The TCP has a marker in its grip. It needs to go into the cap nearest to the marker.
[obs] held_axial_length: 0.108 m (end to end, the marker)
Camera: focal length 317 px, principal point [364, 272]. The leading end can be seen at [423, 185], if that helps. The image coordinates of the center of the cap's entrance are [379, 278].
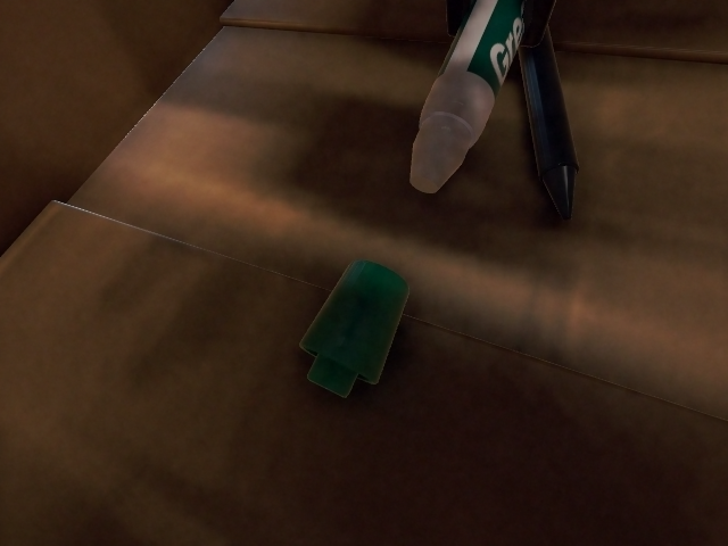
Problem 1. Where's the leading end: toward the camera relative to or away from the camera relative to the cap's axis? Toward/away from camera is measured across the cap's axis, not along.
toward
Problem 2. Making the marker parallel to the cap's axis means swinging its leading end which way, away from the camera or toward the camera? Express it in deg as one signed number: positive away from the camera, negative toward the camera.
-12
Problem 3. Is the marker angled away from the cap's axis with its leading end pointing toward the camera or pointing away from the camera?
away
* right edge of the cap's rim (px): [406, 291]
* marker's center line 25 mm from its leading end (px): [457, 108]
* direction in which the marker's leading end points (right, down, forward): [-0.41, 0.90, -0.14]
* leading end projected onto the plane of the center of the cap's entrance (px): [380, 274]
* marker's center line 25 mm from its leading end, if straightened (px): [453, 123]
